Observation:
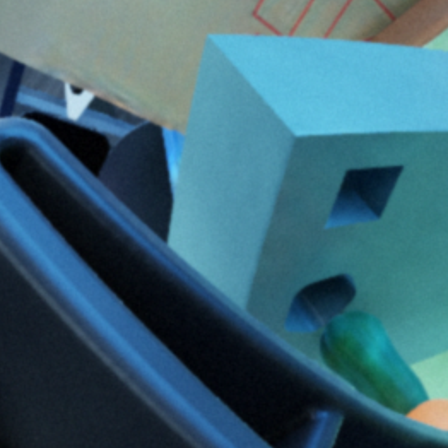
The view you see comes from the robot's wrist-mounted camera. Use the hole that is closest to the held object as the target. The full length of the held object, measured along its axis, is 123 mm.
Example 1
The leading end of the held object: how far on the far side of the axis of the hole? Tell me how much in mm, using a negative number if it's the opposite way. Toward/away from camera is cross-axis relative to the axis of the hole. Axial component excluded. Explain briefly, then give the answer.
Leading end at [336, 322], hole at [320, 304]
Gap along the axis ≈ 3.2 mm
Pushed straight in, it lands at [329, 313]
Its miss has a component of 13.1 px to the far side
Scale that way ≈ 1.96 px/mm
Offset = 13.1 / 1.96 = 6.7 mm
Answer: 6.7
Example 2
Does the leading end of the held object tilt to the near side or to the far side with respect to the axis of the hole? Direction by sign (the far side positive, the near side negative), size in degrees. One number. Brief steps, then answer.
Leading end at [336, 322]
30 mm back along its center line: [411, 414]
If it were straight, that would be at [404, 415]
The difference has a component of 3.5 px to the far side
At about 1.18 px/mm, that's 3.5 / 1.18 = 3.0 mm
Its rear end leans asin(3.0 / 30) = 6° that way, so its leading end points to the near side
Answer: -6
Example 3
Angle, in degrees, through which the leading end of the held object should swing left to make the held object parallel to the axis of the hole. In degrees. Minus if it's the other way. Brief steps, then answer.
Leading end at [336, 322]
30 mm back along its center line: [411, 414]
If it were straight, that would be at [404, 415]
The difference has a component of 5.8 px right
At about 4.27 px/mm, that's 5.8 / 4.27 = 1.4 mm
Its rear end leans asin(1.4 / 30) = 3° that way, so its leading end points left
Answer: -3
